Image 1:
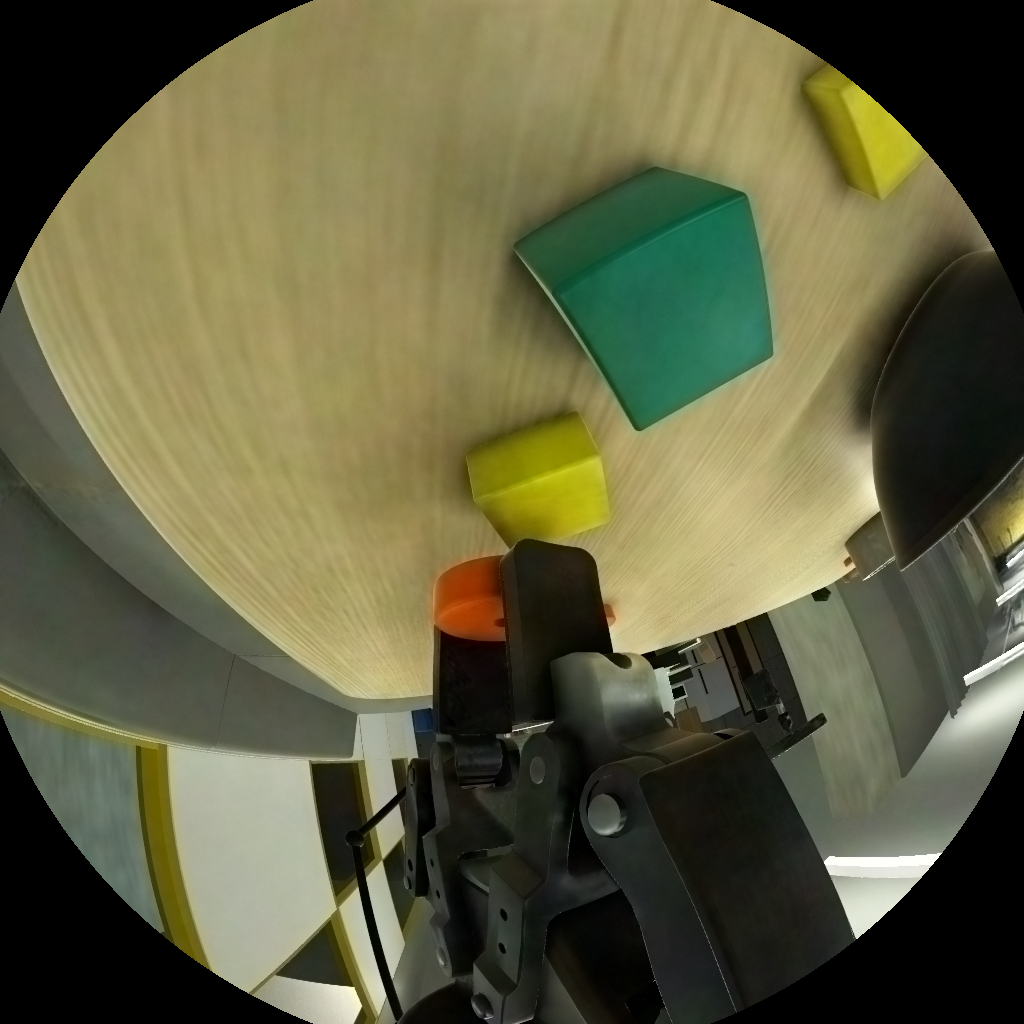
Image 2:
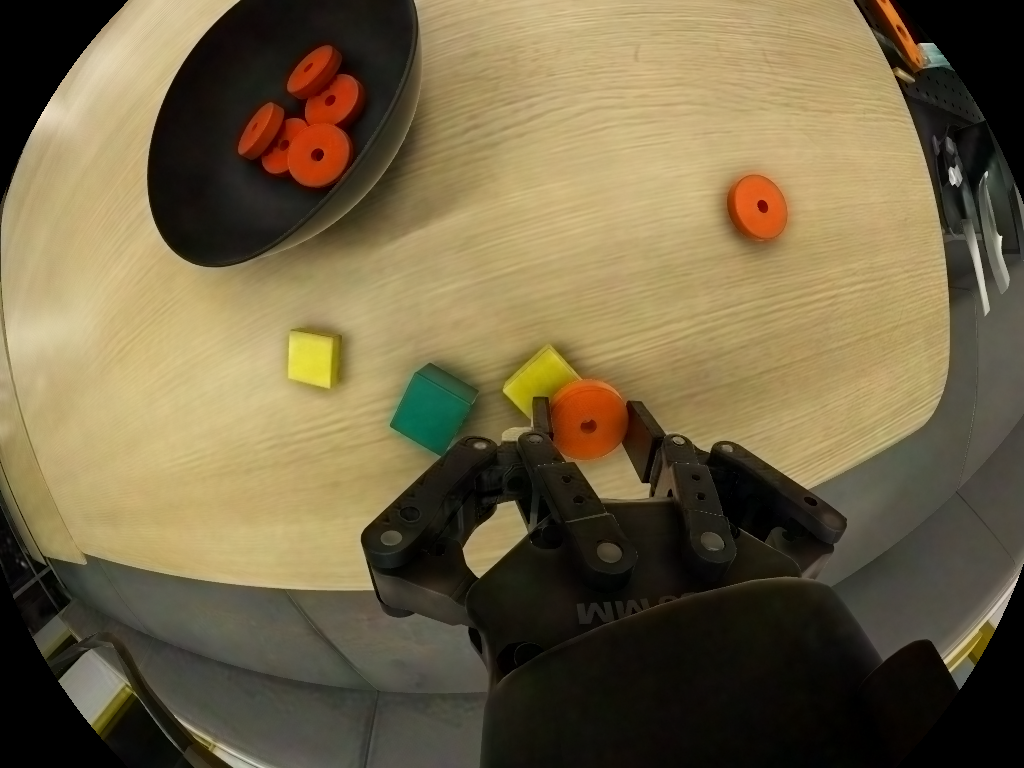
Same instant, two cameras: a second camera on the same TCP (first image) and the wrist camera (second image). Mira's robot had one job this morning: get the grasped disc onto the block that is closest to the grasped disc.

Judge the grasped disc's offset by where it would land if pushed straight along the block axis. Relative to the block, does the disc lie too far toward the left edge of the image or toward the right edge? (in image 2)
It lies too far toward the right edge.
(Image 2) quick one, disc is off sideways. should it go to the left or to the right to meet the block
to the left
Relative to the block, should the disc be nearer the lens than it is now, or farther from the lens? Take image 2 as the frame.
Nearer
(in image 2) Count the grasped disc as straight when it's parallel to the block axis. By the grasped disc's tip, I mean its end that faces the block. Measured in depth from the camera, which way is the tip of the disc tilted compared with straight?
Toward the camera
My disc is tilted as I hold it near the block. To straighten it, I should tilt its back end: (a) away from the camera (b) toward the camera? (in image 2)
b
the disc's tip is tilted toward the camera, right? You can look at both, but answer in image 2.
yes
